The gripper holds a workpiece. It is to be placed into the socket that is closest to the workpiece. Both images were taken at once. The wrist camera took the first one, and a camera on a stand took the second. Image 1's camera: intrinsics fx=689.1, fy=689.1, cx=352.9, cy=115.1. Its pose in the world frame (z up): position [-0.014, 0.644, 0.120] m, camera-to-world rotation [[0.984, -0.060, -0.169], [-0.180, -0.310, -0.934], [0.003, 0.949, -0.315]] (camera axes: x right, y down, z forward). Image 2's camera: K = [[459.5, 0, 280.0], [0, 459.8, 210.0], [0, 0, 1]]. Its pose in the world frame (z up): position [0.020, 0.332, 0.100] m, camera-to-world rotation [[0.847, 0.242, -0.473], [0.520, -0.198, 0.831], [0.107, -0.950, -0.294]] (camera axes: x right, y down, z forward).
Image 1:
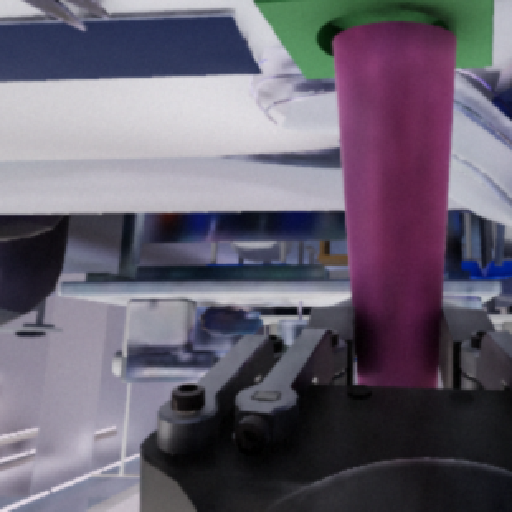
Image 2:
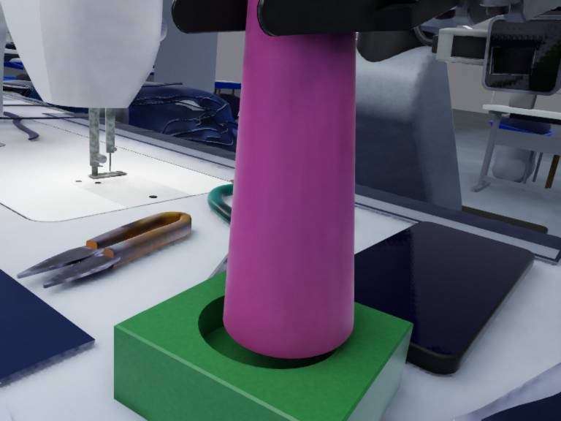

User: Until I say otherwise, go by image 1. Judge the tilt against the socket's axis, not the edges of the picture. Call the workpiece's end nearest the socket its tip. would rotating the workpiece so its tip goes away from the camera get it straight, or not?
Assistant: yes
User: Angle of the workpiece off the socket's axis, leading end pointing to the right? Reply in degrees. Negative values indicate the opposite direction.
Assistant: +0.9
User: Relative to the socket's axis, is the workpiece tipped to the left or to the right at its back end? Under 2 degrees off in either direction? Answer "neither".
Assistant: neither
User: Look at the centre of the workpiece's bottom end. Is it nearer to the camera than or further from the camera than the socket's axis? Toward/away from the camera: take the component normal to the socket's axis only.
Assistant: Nearer
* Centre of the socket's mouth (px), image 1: x=383, y=39
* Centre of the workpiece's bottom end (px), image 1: x=394, y=42
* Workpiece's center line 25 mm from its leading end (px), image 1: x=394, y=119
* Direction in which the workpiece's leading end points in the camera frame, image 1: [0.01, -0.98, 0.22]
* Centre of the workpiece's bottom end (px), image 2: x=288, y=315
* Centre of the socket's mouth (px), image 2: x=270, y=323
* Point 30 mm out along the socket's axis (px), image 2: x=281, y=231
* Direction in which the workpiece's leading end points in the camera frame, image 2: [-0.03, 0.93, 0.36]
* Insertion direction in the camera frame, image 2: [-0.11, 0.95, 0.29]
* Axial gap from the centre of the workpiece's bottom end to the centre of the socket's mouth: 0.0028 m
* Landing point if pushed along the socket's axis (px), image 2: x=287, y=323
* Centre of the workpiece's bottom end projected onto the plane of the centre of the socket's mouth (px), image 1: x=394, y=34
